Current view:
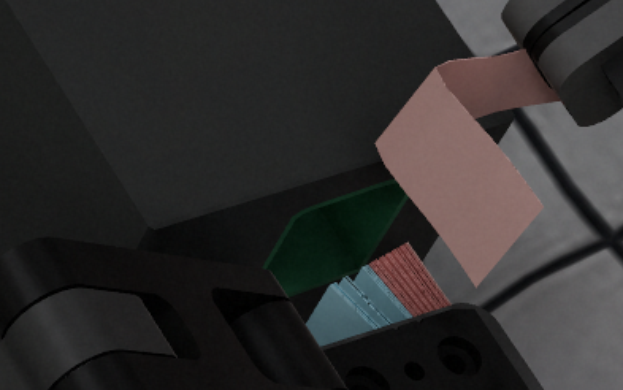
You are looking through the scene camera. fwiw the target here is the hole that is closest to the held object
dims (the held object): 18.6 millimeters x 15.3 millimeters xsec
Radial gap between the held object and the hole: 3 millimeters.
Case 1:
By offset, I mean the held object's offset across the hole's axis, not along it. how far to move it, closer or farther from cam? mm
farther, 5.6 mm
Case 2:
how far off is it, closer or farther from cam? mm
closer, 5.6 mm
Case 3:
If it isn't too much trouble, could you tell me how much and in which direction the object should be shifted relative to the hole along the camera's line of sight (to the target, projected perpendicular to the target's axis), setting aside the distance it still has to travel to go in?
5.6 mm away from the camera
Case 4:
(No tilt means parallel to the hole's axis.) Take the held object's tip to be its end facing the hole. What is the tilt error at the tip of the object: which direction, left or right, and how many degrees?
Left, 9°
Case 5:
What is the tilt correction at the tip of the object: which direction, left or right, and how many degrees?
Right, 9°
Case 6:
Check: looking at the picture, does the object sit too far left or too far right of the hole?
Too far left
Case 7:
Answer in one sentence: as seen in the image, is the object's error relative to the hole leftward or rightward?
Its error is leftward.
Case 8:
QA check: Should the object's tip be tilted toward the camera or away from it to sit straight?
The tip should be tilted 7° away from the camera.
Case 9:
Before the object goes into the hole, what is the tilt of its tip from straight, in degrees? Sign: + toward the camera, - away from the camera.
+7°
